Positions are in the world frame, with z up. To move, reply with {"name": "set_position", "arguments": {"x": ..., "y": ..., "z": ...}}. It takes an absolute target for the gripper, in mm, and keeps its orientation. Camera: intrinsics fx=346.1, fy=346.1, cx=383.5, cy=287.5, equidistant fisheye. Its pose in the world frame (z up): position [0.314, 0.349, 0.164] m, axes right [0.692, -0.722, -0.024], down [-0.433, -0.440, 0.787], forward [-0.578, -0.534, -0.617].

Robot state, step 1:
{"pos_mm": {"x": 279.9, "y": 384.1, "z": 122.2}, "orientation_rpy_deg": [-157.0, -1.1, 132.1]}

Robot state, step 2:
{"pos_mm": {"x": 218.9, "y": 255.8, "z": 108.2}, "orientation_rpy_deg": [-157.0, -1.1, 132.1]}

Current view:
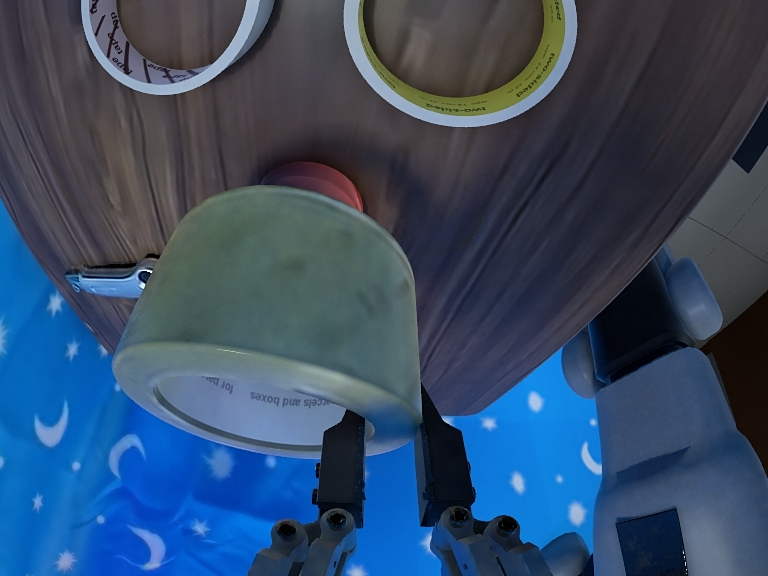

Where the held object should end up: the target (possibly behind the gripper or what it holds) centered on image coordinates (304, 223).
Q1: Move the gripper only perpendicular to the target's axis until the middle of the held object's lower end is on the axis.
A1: {"name": "set_position", "arguments": {"x": 207.4, "y": 251.2, "z": 108.2}}
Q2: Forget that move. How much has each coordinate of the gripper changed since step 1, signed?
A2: {"x": -61.0, "y": -128.3, "z": -14.0}
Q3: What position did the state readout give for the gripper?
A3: {"x": 218.9, "y": 255.8, "z": 108.2}
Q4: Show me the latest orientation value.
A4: [-157.0, -1.1, 132.1]
